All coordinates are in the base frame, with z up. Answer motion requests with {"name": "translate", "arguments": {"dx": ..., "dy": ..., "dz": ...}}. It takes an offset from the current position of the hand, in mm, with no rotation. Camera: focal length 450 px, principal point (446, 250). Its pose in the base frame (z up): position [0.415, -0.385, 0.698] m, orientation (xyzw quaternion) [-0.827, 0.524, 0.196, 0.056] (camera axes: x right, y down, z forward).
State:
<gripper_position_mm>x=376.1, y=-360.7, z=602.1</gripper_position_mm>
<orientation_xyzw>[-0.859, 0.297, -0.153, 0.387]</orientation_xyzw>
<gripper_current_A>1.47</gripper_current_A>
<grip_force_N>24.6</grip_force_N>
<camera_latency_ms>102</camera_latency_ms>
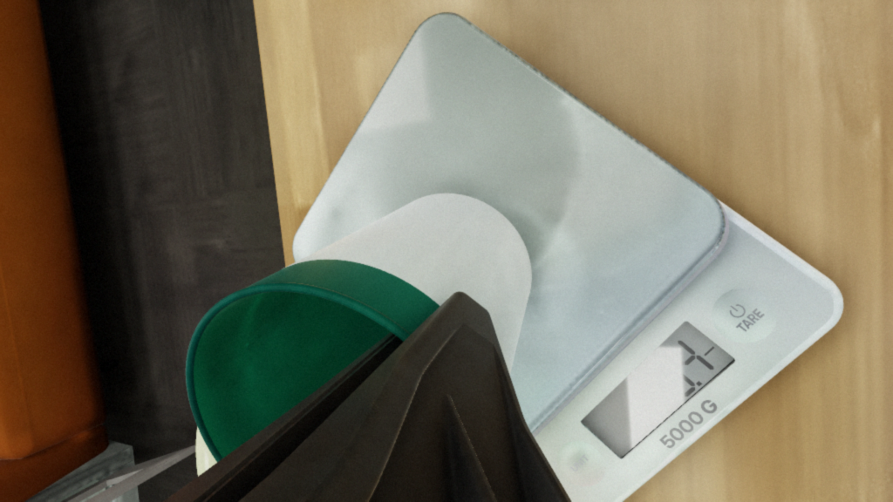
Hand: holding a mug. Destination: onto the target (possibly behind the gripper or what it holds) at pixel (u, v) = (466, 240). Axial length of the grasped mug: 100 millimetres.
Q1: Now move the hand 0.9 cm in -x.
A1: {"name": "translate", "arguments": {"dx": -9.0, "dy": 0.0, "dz": 0.0}}
